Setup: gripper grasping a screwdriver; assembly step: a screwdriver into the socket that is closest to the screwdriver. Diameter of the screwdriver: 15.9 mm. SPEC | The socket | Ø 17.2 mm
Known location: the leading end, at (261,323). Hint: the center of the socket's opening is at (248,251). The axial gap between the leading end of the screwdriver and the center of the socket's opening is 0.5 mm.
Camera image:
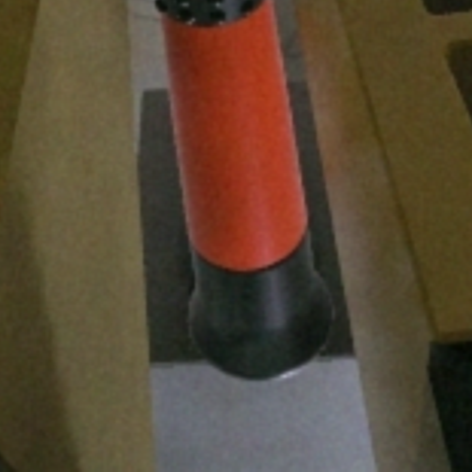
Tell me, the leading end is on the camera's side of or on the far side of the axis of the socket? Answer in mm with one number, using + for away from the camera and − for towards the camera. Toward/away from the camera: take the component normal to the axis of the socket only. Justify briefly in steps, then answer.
Leading end at (261,323), socket at (248,251)
Gap along the axis ≈ 0.5 mm
Pushed straight in, it lands at (262,325)
Its miss has a component of 75.7 px towards the camera
Scale that way ≈ 7.91 px/mm
Offset = 75.7 / 7.91 = 9.6 mm
Final answer: -9.6

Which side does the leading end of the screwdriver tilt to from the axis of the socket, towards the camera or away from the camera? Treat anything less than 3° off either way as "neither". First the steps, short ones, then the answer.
If it were straight, the screwdriver would be seen about 29° from end-on
It's seen about 35° from end-on
Its tail end leans 35 - 29 = 6° away from the camera, so its leading end points towards the camera
Final answer: Towards

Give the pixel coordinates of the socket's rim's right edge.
(321,239)

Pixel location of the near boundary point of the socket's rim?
(259,318)

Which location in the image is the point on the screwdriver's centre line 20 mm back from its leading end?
(244,203)

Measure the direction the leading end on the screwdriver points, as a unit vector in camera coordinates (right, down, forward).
[0.11, 0.79, 0.60]

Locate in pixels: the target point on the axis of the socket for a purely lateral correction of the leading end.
(247,248)
